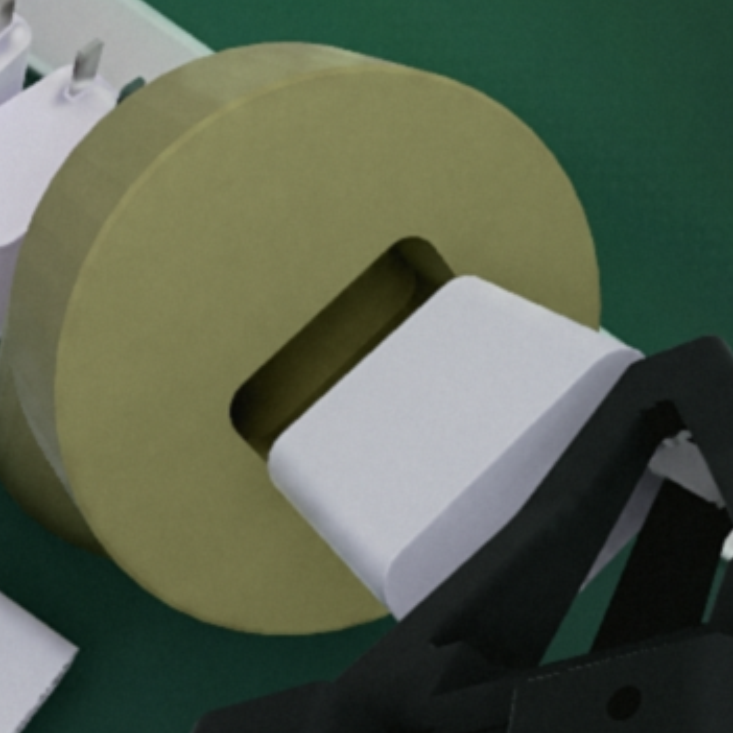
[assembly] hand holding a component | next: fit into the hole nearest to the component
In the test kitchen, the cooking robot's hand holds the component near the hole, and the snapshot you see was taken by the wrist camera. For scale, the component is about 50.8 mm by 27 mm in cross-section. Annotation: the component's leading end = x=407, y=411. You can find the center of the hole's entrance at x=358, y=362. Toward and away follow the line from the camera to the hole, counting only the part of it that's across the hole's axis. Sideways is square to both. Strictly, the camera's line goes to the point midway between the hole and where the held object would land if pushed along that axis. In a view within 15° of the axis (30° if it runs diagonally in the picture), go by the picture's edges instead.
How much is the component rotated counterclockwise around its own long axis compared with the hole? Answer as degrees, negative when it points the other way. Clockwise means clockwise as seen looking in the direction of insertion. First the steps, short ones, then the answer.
Across its leading end, its midline runs from x=299, y=512 to x=511, y=314
Matched to the hole, that would run from x=300, y=514 to x=509, y=313
So it's rolled about 1° clockwise
So: -1
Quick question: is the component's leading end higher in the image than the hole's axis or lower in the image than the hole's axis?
Lower
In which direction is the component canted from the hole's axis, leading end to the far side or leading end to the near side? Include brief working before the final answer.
If it were straight, the component would be seen about 35° from end-on
It's seen about 30° from end-on
Its back end leans 35 - 30 = 5° to the near side, so its leading end points to the far side
So: Far side
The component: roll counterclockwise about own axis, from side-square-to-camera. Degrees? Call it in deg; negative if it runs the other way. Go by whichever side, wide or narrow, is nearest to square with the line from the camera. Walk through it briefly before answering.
Across its leading end, its midline runs from x=299, y=512 to x=511, y=314
Square to the camera, that would run from x=321, y=530 to x=492, y=294
So it's rolled about 13° clockwise
So: -13
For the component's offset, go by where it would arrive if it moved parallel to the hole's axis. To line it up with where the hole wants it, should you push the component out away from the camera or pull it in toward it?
Push out
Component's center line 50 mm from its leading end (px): x=547, y=513
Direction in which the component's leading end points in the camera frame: [-0.45, -0.18, 0.88]
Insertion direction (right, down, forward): [-0.50, -0.23, 0.83]
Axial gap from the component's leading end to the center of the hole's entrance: 27.7 mm
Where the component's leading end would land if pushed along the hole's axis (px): x=342, y=362
